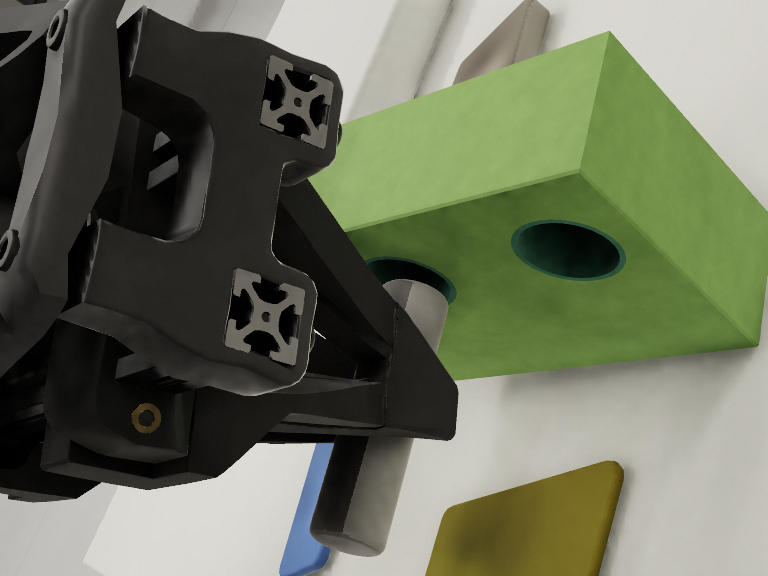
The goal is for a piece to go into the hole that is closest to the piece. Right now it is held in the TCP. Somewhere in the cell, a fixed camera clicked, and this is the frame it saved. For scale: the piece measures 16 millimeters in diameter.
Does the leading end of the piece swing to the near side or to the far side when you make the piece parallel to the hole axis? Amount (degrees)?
0°
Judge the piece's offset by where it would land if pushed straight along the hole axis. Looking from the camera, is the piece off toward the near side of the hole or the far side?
Near side
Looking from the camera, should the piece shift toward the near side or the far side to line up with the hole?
Far side
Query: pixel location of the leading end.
(415, 293)
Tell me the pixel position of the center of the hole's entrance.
(406, 283)
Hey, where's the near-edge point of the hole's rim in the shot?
(412, 262)
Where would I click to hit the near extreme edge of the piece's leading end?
(419, 278)
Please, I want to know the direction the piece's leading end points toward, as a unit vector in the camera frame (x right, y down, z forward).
[0.25, -0.86, 0.44]
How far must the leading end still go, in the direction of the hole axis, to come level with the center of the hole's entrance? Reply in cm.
0.56 cm
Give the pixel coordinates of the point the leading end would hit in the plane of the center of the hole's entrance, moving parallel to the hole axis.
(421, 272)
